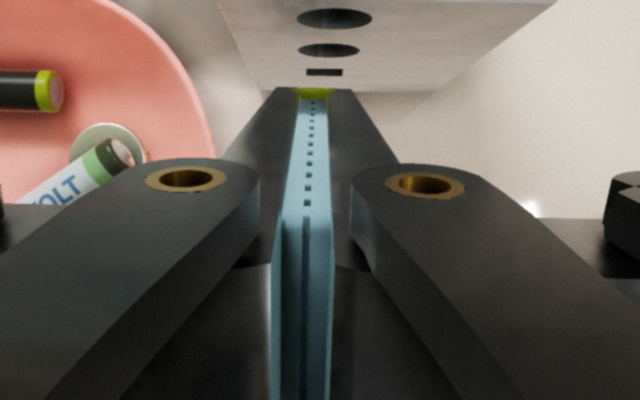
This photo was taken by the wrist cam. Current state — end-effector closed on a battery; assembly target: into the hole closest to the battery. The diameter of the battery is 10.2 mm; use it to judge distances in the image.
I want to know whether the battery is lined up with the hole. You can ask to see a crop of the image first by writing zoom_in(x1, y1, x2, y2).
zoom_in(230, 0, 400, 170)
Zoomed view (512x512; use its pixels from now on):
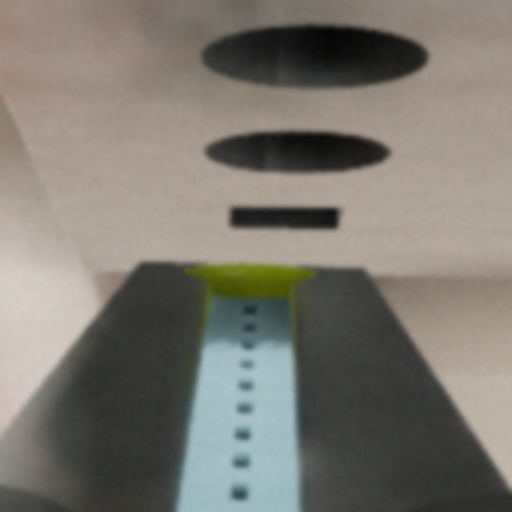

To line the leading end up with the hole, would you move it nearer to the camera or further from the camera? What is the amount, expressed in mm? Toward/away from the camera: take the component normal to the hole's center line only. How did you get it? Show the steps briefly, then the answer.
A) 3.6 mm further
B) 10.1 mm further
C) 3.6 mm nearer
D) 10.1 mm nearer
Leading end at [249, 275], hole at [297, 153]
Gap along the axis ≈ 8.3 mm
Pushed straight in, it lands at [250, 139]
Its miss has a component of 13.2 px nearer to the camera
Scale that way ≈ 3.71 px/mm
Offset = 13.2 / 3.71 = 3.6 mm
Answer: A

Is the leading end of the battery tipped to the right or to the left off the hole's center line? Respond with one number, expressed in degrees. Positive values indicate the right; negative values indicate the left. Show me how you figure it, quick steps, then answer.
Leading end at [249, 275]
10 mm back along its center line: [247, 439]
If it were straight, that would be at [247, 439]
The difference has a component of 0.7 px to the left
At about 16.34 px/mm, that's 0.7 / 16.34 = 0.0 mm
Its back end leans asin(0.0 / 10) = 0° that way
Answer: 0
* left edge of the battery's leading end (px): [165, 274]
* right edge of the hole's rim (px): [391, 154]
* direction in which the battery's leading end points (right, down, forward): [0.01, -1.00, 0.00]
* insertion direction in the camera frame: [0.01, -1.00, -0.02]
